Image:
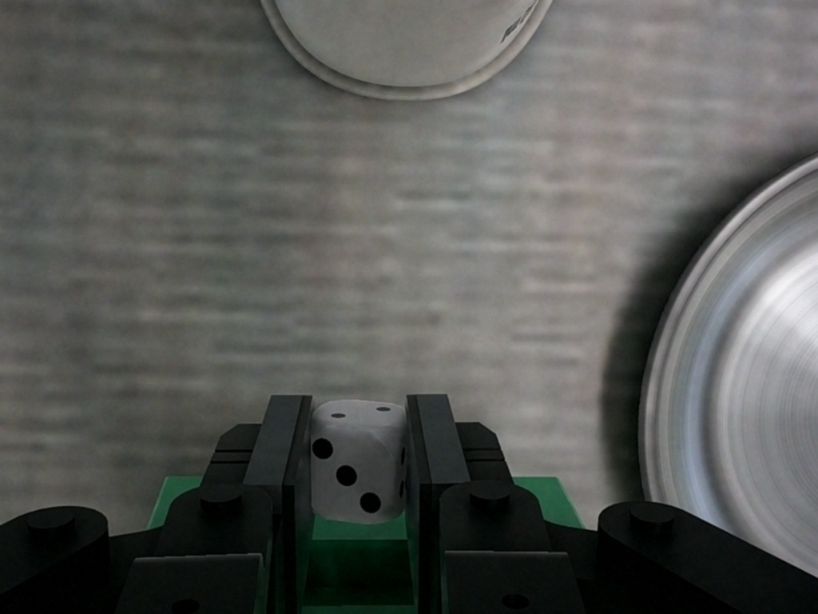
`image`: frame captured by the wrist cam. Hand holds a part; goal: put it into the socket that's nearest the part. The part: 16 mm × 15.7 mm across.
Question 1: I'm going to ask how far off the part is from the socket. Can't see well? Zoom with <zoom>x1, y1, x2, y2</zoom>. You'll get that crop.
<zoom>230, 304, 540, 614</zoom>
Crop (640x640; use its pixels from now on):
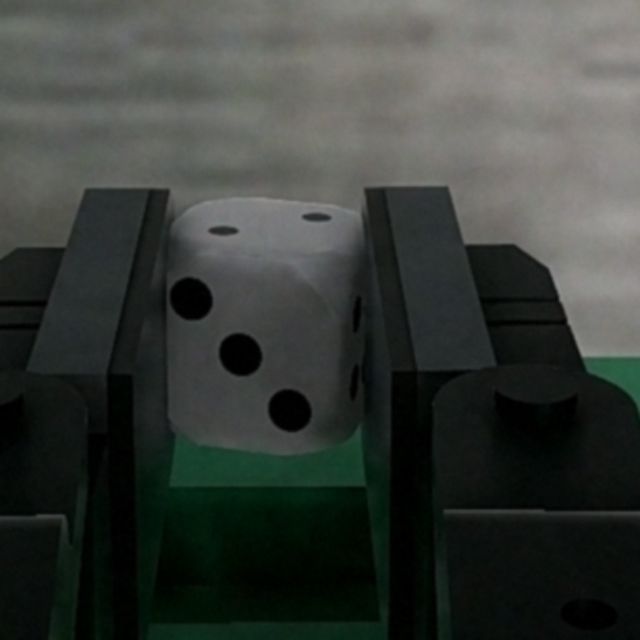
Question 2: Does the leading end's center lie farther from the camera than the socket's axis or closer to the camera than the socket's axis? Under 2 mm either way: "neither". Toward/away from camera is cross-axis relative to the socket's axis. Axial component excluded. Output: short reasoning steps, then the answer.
Leading end at [265, 417], socket at [266, 550]
Gap along the axis ≈ 12.2 mm
Pushed straight in, it lands at [261, 553]
Its miss has a component of 3.6 px closer to the camera
Scale that way ≈ 6.41 px/mm
Offset = 3.6 / 6.41 = 0.6 mm
So: neither
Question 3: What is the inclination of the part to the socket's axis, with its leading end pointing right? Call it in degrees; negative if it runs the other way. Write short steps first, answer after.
Leading end at [265, 417]
10 mm back along its center line: [268, 297]
If it were straight, that would be at [268, 300]
The difference has a component of 0.3 px left
At about 12.71 px/mm, that's 0.3 / 12.71 = 0.0 mm
Its rear end leans asin(0.0 / 10) = 0° that way
So: 0
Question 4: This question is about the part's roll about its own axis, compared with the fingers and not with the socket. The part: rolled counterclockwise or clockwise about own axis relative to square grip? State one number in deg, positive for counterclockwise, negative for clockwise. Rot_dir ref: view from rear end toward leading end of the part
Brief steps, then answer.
Across its leading end, its midline runs from [170, 405] to [362, 428]
Square in the fingers, that would run from [165, 415] to [365, 418]
So it's rolled about 15° clockwise
So: -15
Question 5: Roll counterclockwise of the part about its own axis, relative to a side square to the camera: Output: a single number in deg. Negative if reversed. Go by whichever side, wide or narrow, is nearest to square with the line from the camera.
-15
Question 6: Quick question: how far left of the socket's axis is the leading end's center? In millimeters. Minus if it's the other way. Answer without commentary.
0.4
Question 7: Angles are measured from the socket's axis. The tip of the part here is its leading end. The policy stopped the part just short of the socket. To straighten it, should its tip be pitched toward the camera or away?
Its tip should be pitched away from the camera.
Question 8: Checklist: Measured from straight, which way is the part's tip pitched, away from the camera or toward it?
The tip is pitched 4° toward the camera.
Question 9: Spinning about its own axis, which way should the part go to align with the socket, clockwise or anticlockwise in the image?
It should go anticlockwise.
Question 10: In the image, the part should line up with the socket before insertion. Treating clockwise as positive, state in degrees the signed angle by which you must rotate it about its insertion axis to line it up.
-18°
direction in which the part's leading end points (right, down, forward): [-0.04, 0.98, 0.18]
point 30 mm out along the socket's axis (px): [276, 205]
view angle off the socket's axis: 60°
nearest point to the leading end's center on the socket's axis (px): [270, 414]
